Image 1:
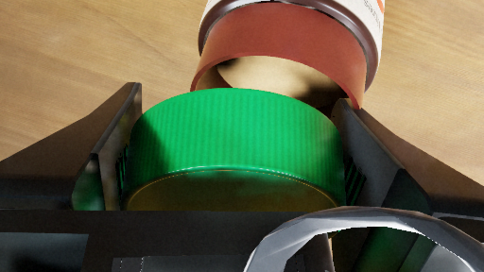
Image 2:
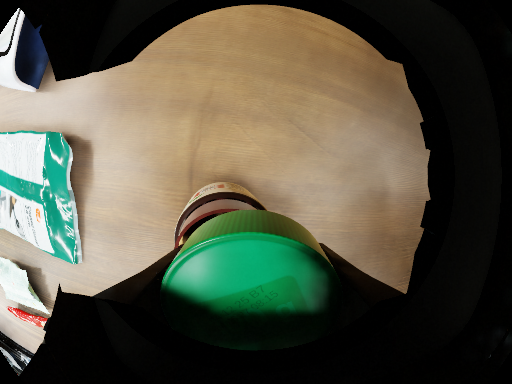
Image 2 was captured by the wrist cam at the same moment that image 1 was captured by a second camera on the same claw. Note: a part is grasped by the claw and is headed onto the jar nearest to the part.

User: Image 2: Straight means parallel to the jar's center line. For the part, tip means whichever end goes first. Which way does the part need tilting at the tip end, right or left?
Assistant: Left

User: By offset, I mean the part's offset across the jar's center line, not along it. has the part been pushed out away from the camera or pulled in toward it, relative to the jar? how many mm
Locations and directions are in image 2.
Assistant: pushed out away from the camera, 1.4 mm

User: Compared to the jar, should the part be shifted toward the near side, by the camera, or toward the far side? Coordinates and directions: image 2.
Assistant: Toward the near side, 1.4 mm.

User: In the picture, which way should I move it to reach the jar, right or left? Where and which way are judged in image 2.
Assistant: left
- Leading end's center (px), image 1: (235, 151)
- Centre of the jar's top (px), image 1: (273, 112)
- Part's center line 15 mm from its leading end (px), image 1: (234, 193)
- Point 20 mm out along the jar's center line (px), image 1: (261, 161)
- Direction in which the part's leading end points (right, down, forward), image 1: [0.03, -0.84, 0.54]
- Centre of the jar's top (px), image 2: (229, 262)
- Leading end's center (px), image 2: (251, 281)
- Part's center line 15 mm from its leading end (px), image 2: (251, 302)
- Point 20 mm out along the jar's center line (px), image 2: (232, 284)
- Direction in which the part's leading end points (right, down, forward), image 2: [0.00, -0.18, 0.98]
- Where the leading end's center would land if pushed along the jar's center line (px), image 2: (245, 261)
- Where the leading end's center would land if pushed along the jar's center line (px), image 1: (247, 106)
